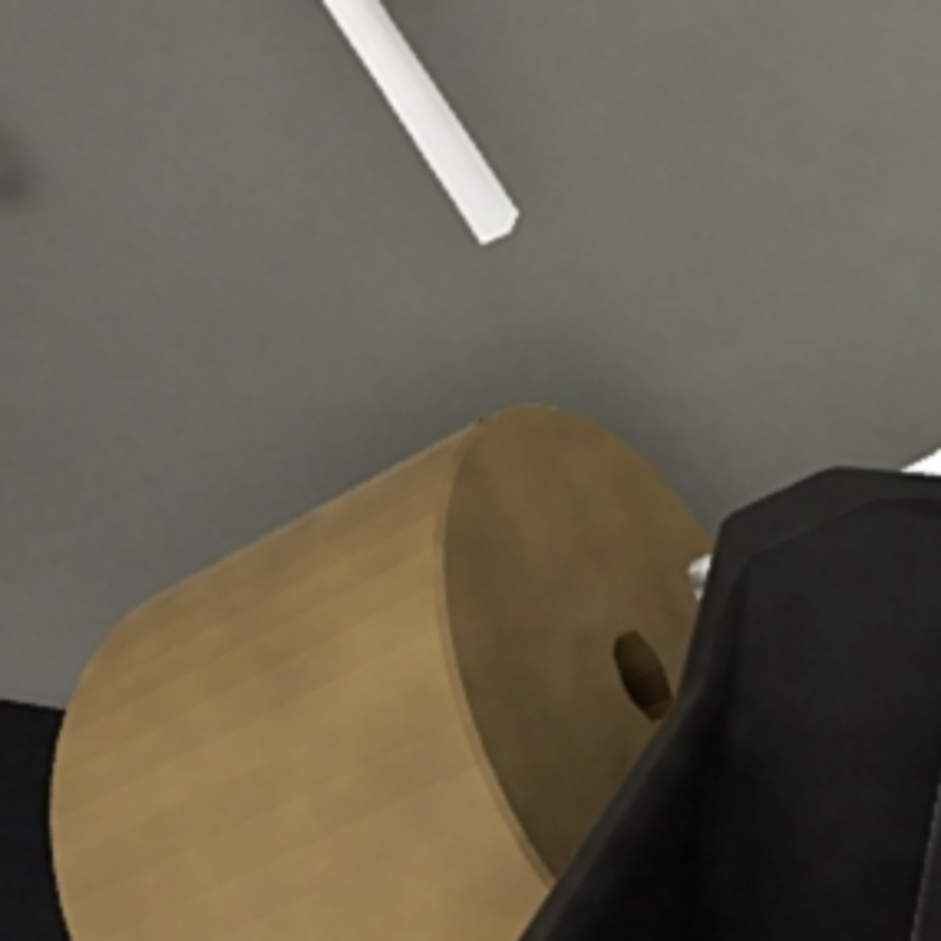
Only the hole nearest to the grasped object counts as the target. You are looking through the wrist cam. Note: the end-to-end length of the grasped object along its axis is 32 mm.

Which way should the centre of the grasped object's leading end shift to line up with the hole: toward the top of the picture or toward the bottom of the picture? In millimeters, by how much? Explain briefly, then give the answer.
Leading end at (698, 584), hole at (643, 675)
Gap along the axis ≈ 7.5 mm
Pushed straight in, it lands at (628, 617)
Its miss has a component of 58.3 px toward the top of the picture
Scale that way ≈ 11.46 px/mm
Offset = 58.3 / 11.46 = 5.1 mm
Answer: 5.1 mm down
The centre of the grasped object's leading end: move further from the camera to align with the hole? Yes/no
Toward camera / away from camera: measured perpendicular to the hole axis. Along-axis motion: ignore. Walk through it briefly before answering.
Leading end at (698, 584), hole at (643, 675)
Gap along the axis ≈ 7.5 mm
Pushed straight in, it lands at (628, 617)
Its miss has a component of 9.6 px further from the camera
Scale that way ≈ 5.49 px/mm
Offset = 9.6 / 5.49 = 1.7 mm
Answer: no
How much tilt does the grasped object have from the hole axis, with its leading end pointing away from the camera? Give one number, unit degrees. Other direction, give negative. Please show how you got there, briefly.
If it were straight, the grasped object would be seen about 65° from end-on
It's seen about 67° from end-on
Its back end leans 67 - 65 = 2° further from the camera, so its leading end points nearer to the camera
Answer: -2
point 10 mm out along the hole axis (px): (738, 630)
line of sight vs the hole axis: 62°
